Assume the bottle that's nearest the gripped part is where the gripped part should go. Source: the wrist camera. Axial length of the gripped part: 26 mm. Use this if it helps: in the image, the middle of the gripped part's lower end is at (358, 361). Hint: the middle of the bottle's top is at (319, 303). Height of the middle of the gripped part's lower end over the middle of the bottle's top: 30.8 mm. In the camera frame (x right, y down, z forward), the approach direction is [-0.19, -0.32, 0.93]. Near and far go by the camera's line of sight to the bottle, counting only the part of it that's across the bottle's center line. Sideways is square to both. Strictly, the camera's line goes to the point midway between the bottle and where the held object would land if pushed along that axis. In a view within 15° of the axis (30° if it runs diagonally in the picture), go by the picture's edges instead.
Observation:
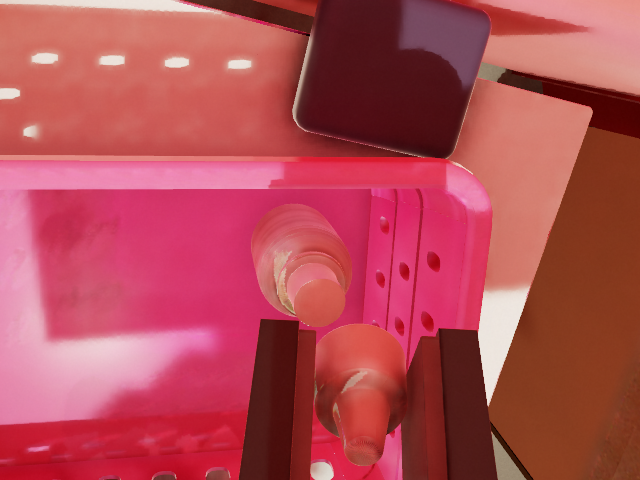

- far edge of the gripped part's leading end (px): (374, 395)
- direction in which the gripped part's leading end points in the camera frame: [0.01, -0.45, 0.89]
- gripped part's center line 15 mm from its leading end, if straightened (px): (377, 401)
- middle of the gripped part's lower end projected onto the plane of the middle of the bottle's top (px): (328, 300)

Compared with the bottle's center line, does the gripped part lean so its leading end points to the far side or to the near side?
near side

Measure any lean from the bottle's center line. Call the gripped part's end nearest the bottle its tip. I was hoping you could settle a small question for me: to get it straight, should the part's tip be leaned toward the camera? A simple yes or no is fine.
No

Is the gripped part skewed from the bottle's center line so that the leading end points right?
yes

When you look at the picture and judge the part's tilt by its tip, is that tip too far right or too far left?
The tip is too far right.
